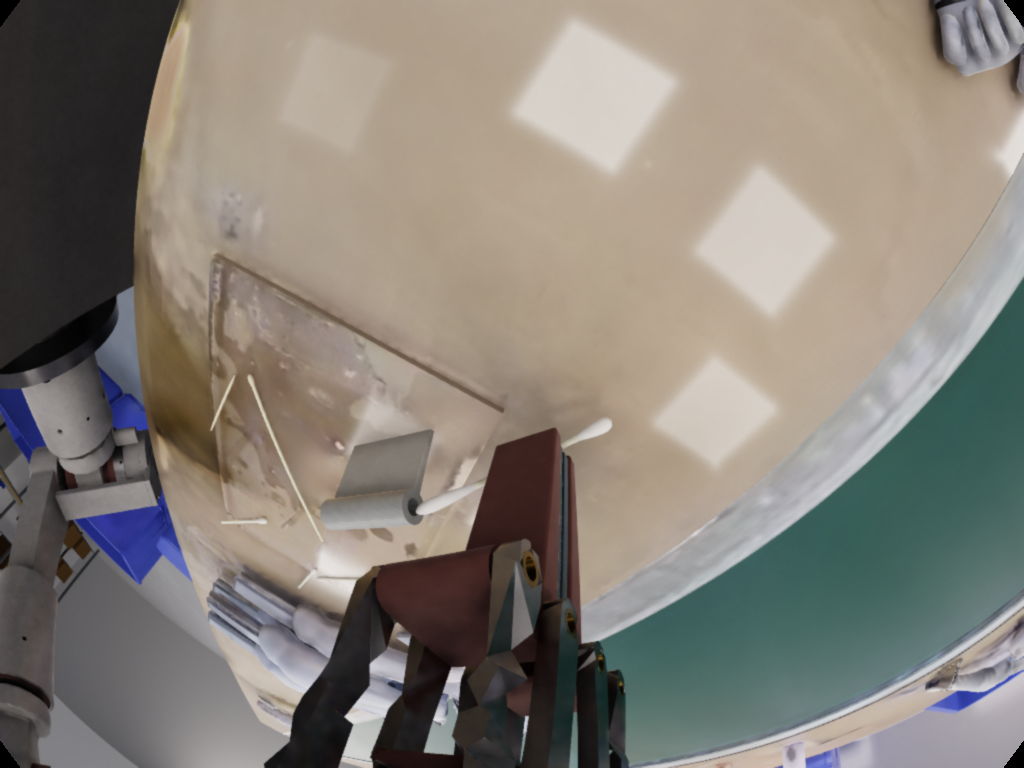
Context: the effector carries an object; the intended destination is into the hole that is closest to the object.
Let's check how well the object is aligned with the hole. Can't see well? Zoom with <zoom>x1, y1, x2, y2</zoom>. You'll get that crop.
<zoom>390, 450, 500, 560</zoom>
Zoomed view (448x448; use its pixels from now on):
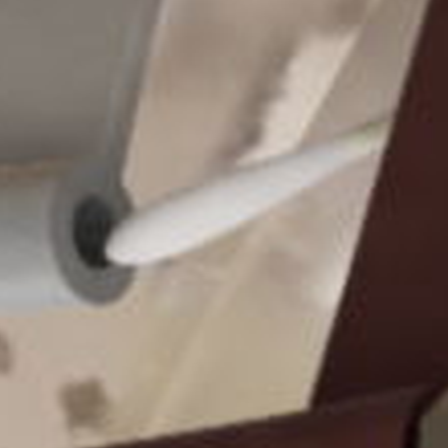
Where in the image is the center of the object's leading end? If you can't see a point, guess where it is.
[107, 252]
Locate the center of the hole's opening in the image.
[95, 232]
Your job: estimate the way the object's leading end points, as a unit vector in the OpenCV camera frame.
[-0.90, 0.44, 0.04]
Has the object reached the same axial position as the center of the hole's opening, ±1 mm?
Yes
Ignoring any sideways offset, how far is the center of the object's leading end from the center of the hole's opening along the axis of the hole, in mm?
0.3 mm
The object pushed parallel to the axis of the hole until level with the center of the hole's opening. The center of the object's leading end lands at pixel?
[104, 253]
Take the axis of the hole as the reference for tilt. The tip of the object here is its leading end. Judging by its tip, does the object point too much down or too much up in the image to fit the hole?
down
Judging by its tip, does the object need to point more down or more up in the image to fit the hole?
up
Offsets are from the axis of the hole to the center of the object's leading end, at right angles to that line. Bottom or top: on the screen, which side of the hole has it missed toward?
bottom
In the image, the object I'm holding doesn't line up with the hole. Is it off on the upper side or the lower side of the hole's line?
lower
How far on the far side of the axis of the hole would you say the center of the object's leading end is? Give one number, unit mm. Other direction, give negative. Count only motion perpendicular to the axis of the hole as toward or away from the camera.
+0.9
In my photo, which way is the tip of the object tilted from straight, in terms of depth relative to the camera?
Toward the camera
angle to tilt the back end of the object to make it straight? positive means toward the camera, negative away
+15°
